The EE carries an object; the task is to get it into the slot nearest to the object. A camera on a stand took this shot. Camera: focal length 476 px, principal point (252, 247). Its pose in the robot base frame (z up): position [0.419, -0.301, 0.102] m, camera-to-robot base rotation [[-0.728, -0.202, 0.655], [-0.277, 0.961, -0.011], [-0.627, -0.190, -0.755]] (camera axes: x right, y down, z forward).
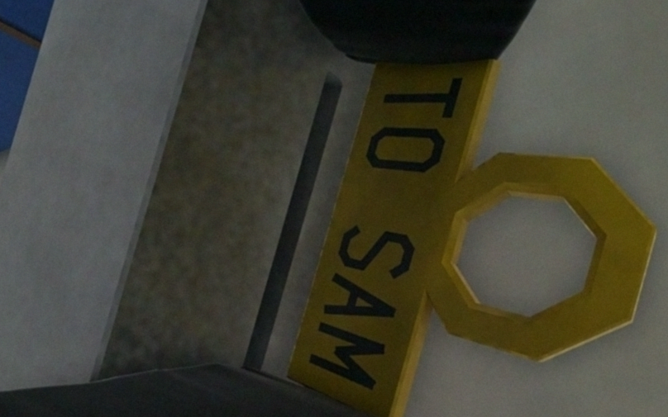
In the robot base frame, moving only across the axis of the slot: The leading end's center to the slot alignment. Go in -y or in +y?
+y
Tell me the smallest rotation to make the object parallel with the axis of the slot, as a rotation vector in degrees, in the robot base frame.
[0, 0, 0]
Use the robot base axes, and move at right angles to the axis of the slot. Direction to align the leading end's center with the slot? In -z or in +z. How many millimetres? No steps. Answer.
0 mm
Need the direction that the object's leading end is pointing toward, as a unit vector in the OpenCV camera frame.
[-0.73, -0.20, 0.66]
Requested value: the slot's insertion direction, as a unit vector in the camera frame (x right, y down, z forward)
[-0.73, -0.20, 0.66]
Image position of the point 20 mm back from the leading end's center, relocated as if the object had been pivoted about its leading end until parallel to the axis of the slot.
(471, 245)
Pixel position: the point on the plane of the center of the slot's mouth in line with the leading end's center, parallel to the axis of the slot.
(298, 211)
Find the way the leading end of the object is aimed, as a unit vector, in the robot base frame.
[1.00, 0.01, 0.00]
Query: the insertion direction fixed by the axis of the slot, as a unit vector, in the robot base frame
[1.00, 0.00, 0.00]
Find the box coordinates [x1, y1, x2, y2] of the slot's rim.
[239, 69, 343, 377]
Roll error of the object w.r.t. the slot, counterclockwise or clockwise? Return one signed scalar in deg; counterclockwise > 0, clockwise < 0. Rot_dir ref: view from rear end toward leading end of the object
0
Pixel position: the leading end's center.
(336, 219)
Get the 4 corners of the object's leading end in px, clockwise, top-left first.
(375, 59), (386, 72), (299, 374), (284, 374)
